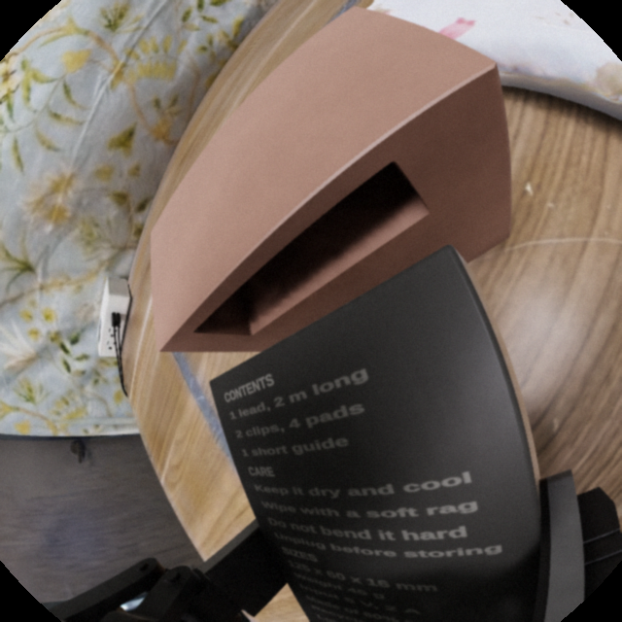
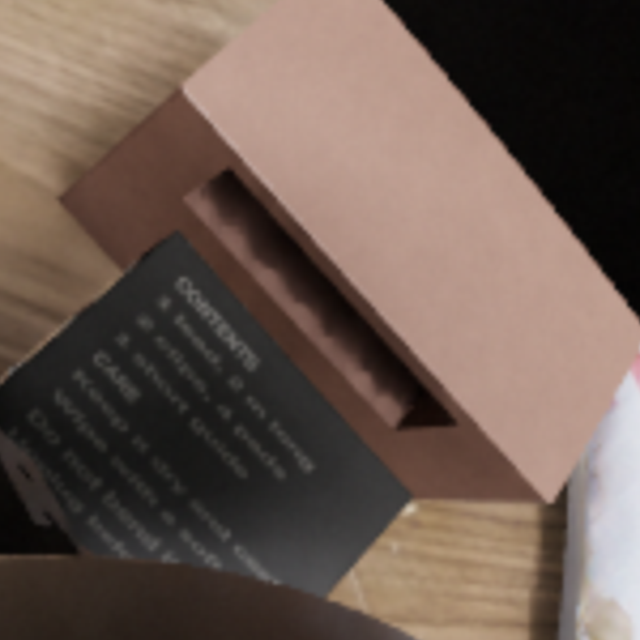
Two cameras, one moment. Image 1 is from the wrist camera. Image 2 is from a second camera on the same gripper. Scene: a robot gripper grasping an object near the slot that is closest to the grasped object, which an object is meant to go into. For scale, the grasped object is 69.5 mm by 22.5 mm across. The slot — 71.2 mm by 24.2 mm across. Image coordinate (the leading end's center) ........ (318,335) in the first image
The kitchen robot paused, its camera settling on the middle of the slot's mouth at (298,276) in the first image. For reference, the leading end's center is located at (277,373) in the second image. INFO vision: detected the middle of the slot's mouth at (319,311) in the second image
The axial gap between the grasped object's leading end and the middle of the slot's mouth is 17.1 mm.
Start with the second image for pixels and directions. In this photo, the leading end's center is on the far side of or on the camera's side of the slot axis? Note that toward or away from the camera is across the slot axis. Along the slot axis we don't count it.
Camera's side
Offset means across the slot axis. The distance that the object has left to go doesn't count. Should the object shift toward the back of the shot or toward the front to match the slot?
Toward the back
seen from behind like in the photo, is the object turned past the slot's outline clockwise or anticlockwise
anticlockwise
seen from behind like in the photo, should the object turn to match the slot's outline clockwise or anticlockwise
clockwise
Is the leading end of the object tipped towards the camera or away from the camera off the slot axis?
Towards
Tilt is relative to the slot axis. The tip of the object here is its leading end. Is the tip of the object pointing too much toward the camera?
Yes
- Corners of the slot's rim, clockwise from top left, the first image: (192,332), (394,159), (431,212), (252,335)
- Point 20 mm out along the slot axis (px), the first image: (324,349)
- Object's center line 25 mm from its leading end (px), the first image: (355,440)
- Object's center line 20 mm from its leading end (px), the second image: (207,443)
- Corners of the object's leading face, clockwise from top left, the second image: (146,251), (178,227), (415,496), (362,493)
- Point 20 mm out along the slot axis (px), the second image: (260,380)
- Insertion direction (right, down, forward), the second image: [0.61, -0.60, 0.51]
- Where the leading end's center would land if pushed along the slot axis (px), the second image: (328,314)
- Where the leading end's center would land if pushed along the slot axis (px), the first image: (296,272)
